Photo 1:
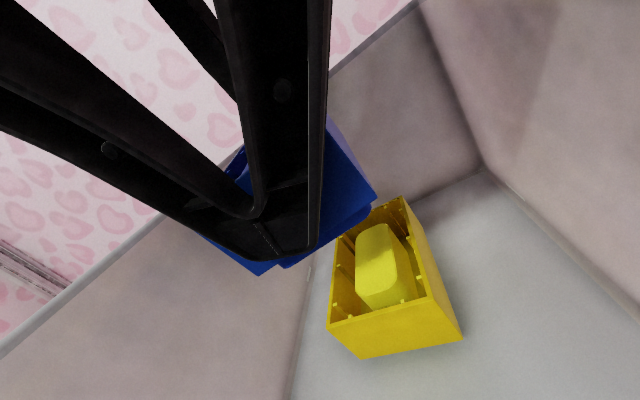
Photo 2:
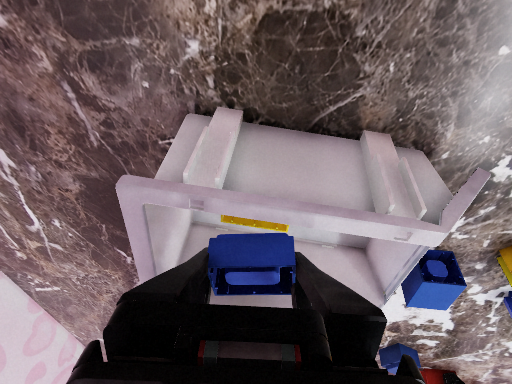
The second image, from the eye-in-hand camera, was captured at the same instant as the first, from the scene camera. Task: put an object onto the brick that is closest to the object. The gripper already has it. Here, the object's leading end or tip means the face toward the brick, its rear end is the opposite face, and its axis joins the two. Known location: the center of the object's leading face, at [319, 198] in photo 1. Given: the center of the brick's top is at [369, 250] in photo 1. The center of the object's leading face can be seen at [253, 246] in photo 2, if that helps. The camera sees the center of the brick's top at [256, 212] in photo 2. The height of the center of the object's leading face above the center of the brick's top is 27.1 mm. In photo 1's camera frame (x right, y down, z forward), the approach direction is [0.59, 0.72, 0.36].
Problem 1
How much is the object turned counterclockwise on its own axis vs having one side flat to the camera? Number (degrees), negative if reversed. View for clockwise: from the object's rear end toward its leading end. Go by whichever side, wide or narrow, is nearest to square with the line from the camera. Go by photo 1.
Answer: -17.0
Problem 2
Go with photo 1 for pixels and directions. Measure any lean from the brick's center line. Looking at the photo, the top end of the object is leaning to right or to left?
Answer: left
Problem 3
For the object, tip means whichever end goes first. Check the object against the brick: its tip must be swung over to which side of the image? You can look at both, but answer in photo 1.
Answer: Left
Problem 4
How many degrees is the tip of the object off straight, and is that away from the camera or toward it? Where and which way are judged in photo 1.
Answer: 4.3°, away from the camera
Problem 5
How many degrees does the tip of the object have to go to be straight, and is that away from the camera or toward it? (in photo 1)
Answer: 4.3°, toward the camera
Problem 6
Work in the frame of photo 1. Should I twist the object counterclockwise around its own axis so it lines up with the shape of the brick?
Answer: No
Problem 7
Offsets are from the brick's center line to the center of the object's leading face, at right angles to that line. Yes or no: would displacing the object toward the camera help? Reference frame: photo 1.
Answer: No
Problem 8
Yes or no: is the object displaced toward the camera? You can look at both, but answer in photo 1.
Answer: Yes
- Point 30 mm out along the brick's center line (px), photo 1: [318, 186]
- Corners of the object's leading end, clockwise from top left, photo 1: [289, 190], [344, 149], [376, 213], [281, 274]
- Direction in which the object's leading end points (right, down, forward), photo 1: [0.62, 0.66, 0.43]
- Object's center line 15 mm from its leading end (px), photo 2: [252, 267]
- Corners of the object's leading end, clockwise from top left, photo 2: [215, 233], [288, 232], [288, 258], [222, 259]
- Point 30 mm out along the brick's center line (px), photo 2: [250, 248]
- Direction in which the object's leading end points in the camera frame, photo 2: [0.03, -0.70, 0.71]
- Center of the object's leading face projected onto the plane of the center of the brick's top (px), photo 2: [258, 214]
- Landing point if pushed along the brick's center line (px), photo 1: [366, 255]
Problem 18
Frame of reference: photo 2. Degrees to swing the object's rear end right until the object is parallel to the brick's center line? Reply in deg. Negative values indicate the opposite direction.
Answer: -5.1
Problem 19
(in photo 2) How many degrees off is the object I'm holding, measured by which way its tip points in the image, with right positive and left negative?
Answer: -5.1°
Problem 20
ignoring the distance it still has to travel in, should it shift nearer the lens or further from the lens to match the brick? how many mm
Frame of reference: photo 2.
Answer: nearer the lens, 1.4 mm
